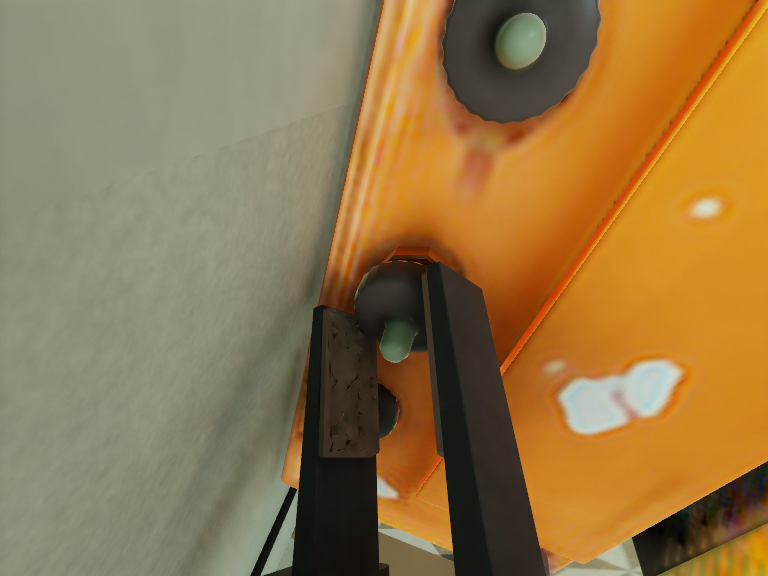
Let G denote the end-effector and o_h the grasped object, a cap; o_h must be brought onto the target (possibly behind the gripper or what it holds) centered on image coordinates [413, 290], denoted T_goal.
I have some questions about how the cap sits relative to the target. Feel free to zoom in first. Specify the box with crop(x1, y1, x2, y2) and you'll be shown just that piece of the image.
crop(310, 200, 500, 390)
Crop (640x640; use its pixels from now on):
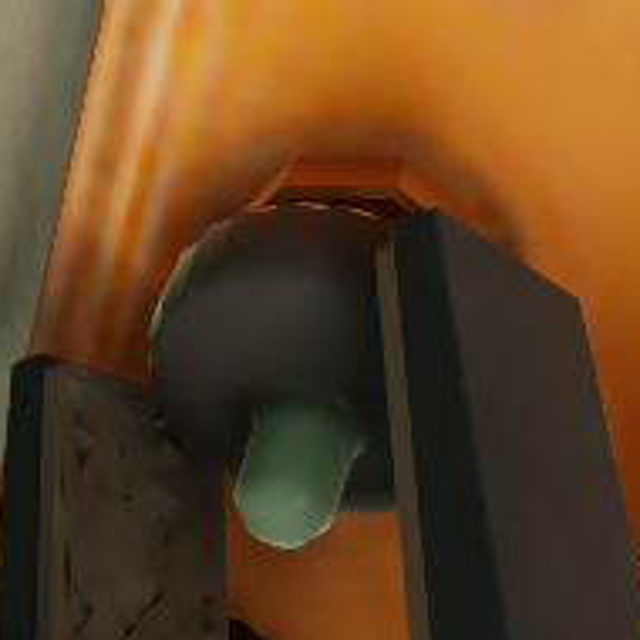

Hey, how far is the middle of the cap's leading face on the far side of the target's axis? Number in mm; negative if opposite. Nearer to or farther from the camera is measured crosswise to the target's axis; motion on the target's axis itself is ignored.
0

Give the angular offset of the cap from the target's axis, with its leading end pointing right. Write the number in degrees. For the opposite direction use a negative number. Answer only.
0

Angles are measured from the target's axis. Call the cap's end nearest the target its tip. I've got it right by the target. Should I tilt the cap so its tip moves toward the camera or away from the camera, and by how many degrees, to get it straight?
Tip away from the camera, 11°

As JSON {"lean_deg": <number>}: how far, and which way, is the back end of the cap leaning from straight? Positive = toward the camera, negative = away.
{"lean_deg": -11}

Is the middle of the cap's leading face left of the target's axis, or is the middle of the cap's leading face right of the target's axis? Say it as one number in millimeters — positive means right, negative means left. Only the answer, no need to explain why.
0
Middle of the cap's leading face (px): (336, 334)
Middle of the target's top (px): (348, 304)
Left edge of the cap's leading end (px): (169, 283)
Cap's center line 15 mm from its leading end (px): (301, 446)
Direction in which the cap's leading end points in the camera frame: [0.27, -0.67, 0.69]
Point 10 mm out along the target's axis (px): (332, 358)
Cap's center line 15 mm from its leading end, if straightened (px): (308, 425)
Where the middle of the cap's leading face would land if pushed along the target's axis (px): (346, 303)
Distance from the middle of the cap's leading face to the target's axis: 0 mm
